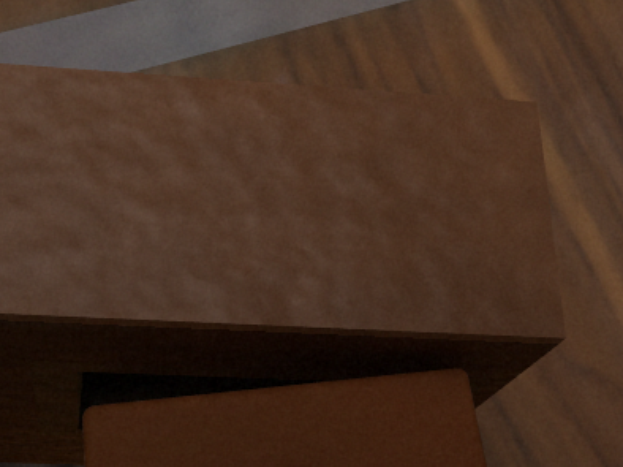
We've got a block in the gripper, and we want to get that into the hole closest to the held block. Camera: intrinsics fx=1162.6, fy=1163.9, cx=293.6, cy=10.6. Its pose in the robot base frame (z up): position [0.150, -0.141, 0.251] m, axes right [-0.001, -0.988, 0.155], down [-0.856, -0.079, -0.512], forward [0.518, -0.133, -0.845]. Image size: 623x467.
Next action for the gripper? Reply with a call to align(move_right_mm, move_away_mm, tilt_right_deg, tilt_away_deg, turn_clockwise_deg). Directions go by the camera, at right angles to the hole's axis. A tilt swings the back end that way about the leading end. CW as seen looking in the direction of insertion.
align(-2.8, 17.5, -8, 1, 1)
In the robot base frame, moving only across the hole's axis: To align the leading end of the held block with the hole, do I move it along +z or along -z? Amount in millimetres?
18 mm -z
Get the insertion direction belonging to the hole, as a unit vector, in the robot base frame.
[1.00, 0.00, 0.00]
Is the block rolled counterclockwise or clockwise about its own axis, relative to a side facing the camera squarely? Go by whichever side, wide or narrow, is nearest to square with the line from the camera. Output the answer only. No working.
clockwise
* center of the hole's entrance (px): [245, 409]
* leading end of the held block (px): [263, 419]
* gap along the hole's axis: 5 mm
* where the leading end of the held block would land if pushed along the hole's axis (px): [263, 383]
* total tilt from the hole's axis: 8°
